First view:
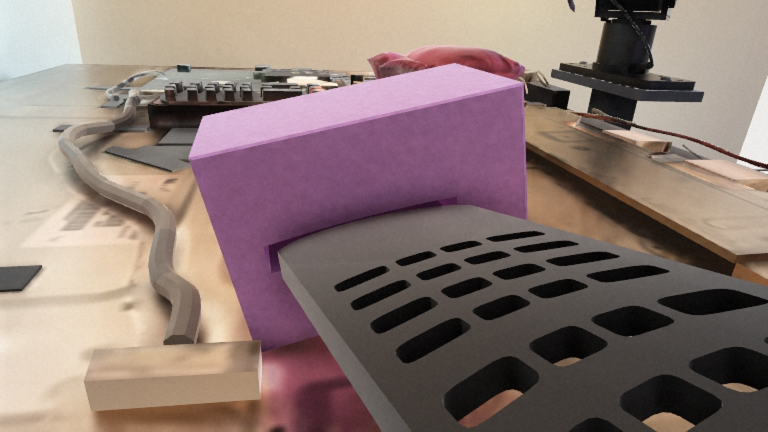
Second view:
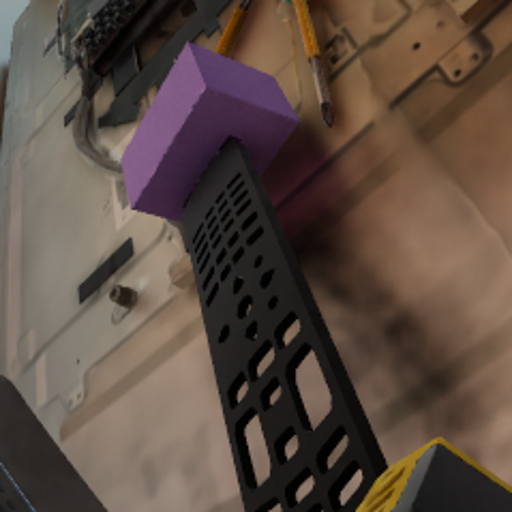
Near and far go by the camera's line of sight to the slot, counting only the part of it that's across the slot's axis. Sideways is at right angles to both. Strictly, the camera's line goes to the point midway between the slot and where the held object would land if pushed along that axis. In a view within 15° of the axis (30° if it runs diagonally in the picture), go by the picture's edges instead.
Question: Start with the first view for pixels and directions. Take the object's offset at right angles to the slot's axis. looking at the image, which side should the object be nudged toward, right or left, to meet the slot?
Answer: left
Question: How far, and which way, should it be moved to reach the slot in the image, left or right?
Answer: 1.3 mm left
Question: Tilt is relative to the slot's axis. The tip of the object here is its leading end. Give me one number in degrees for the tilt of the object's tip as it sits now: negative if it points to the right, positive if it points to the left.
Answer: +12°
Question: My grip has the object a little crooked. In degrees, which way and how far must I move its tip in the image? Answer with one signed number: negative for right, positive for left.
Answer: -12°
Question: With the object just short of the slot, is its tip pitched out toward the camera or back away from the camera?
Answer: Back away from the camera
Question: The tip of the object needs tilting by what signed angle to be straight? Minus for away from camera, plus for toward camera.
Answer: +8°
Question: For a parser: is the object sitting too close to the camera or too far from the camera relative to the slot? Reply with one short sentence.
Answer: It is too close to the camera.
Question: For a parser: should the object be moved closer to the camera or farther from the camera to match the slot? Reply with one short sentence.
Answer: It should be moved farther from the camera.
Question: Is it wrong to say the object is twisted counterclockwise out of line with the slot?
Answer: Yes
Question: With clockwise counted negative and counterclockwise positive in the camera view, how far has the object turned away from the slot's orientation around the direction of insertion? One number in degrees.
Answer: -5°
